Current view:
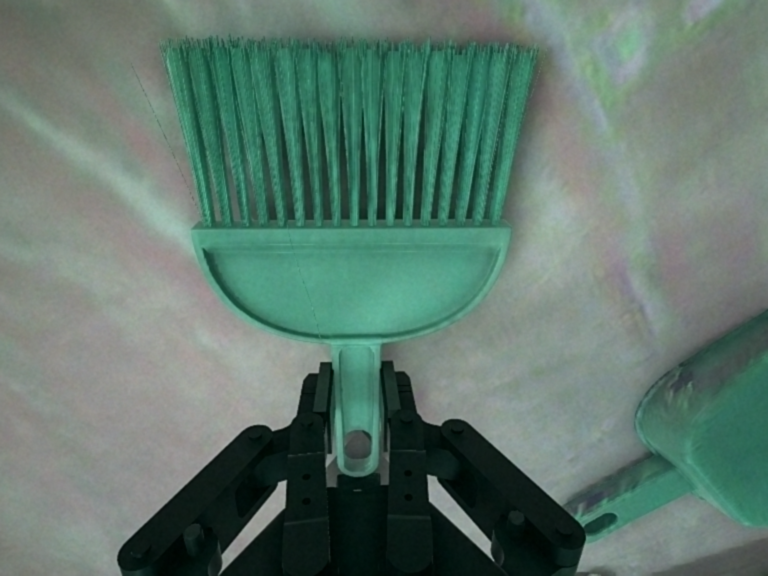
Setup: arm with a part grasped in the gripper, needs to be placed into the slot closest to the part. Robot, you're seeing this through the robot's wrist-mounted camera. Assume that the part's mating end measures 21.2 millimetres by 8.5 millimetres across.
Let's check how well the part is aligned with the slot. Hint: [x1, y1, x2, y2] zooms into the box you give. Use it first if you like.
[280, 340, 450, 510]
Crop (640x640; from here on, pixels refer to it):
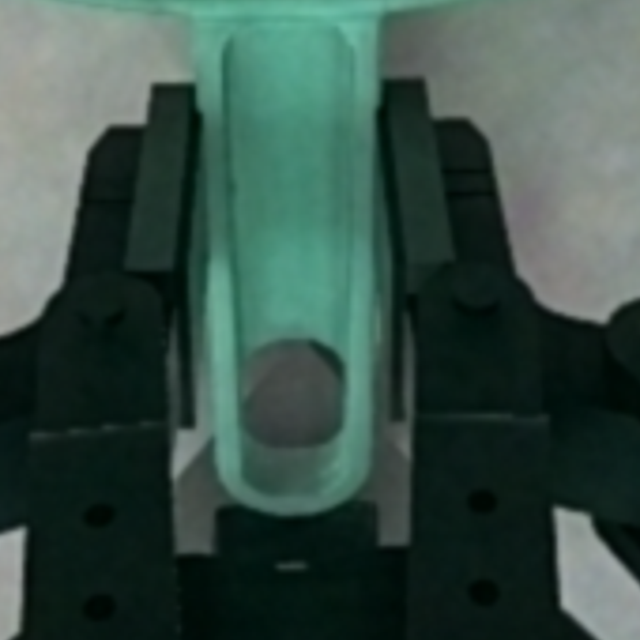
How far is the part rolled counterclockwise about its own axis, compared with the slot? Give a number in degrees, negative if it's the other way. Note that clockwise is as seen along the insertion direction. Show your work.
Across its leading end, its midline runs from (253, 494) to (336, 491)
Matched to the slot, that would run from (253, 493) to (336, 492)
So it's rolled about 2° counterclockwise
=> 2
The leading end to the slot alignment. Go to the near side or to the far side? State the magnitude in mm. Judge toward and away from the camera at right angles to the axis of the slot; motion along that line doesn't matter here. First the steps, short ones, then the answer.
Leading end at (295, 492), slot at (295, 532)
Gap along the axis ≈ 1.8 mm
Pushed straight in, it lands at (295, 501)
Its miss has a component of 30.8 px to the far side
Scale that way ≈ 6.01 px/mm
Offset = 30.8 / 6.01 = 5.1 mm
=> Near side, 5.1 mm
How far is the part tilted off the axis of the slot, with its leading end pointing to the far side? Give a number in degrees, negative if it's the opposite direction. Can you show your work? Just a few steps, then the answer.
If it were straight, the part would be seen about 41° from end-on
It's seen about 42° from end-on
Its rear end leans 42 - 41 = 1° to the far side, so its leading end points to the near side
=> -1
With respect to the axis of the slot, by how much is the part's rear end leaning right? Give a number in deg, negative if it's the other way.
1
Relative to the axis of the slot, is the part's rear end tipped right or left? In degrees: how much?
Right, 1 degree
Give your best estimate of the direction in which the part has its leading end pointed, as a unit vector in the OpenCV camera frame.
[-0.01, 0.90, 0.44]
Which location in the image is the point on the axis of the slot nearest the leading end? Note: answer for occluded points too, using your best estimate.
(295, 523)
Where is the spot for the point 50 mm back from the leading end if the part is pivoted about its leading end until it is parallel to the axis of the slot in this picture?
(280, 210)
